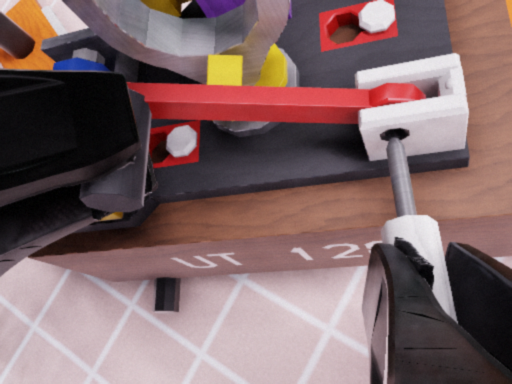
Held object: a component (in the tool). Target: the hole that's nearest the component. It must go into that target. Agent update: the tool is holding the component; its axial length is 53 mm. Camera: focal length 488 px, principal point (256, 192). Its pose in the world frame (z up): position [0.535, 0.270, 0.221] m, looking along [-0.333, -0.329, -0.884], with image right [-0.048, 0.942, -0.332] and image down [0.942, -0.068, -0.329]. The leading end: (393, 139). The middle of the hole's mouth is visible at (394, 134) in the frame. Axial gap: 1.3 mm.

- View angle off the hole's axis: 64 degrees
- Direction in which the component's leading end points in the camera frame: [-0.01, -0.89, 0.46]
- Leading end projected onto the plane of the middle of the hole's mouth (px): (393, 135)

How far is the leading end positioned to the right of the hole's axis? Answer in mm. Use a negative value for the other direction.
-0.3

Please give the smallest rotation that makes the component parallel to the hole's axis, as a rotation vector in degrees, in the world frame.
[0, 6, -3]

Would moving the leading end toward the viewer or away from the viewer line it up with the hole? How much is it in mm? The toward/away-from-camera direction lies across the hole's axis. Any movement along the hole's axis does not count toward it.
0.2 mm toward

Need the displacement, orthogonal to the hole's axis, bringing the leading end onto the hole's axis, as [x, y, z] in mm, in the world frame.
[0.0, 0.4, 0.2]

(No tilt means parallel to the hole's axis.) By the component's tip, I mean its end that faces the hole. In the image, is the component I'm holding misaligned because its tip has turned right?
No

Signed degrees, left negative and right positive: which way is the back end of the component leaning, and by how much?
+3°

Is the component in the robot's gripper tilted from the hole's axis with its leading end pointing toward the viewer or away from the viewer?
Away

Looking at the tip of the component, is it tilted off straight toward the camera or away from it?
Away

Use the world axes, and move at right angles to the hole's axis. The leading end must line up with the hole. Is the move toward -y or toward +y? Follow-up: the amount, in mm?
0.4 mm +y
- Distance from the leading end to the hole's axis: 0.4 mm
